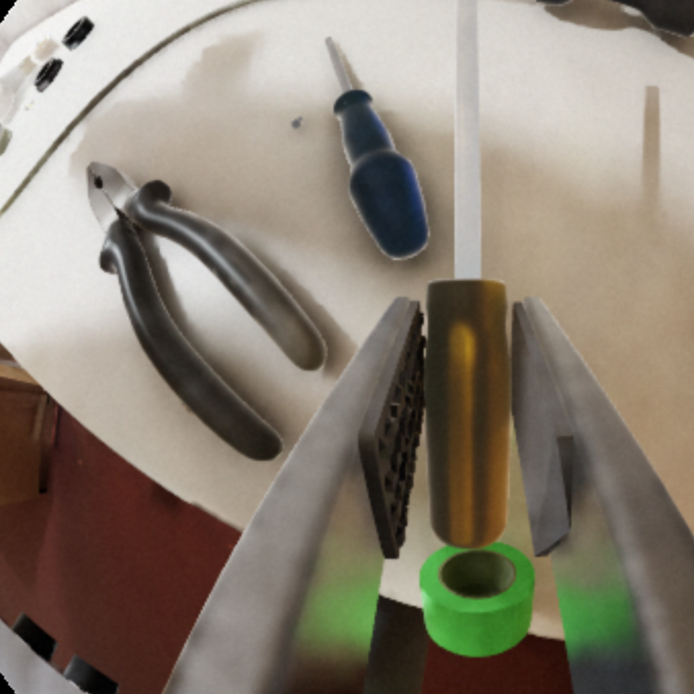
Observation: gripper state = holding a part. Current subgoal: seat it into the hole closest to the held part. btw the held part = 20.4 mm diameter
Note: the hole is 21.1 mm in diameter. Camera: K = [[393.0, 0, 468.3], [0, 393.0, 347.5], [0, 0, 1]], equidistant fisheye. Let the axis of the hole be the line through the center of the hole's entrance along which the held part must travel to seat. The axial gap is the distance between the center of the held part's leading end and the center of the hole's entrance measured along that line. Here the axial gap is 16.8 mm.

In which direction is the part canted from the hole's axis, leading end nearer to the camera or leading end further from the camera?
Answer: nearer

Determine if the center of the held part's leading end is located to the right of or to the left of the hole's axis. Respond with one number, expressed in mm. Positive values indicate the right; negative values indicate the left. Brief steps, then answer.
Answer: Leading end at (468, 534), hole at (477, 572)
Gap along the axis ≈ 16.8 mm
Pushed straight in, it lands at (470, 579)
Its miss has a component of 7.0 px to the left
Scale that way ≈ 3.48 px/mm
Offset = 7.0 / 3.48 = 2.0 mm
So: -2.0

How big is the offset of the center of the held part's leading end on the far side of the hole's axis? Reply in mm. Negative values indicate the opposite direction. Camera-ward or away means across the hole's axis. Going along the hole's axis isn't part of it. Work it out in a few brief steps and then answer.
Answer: Leading end at (468, 534), hole at (477, 572)
Gap along the axis ≈ 16.8 mm
Pushed straight in, it lands at (470, 579)
Its miss has a component of 6.7 px nearer to the camera
Scale that way ≈ 2.22 px/mm
Offset = 6.7 / 2.22 = 3.0 mm
So: -3.0

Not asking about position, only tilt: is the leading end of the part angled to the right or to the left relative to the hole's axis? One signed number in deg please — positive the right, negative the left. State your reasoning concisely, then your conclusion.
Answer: Leading end at (468, 534)
50 mm back along its center line: (466, 346)
If it were straight, that would be at (461, 347)
The difference has a component of 5.0 px to the right
At about 4.44 px/mm, that's 5.0 / 4.44 = 1.1 mm
Its back end leans asin(1.1 / 50) = 1° that way, so its leading end points to the left
So: -1

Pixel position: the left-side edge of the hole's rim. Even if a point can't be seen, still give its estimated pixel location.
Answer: (440, 573)

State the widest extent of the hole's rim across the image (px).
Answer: 72 px

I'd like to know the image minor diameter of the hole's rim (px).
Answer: 45 px

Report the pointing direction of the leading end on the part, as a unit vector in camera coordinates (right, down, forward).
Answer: [0.01, 0.99, 0.13]

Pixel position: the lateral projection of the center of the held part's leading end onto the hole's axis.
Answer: (475, 527)
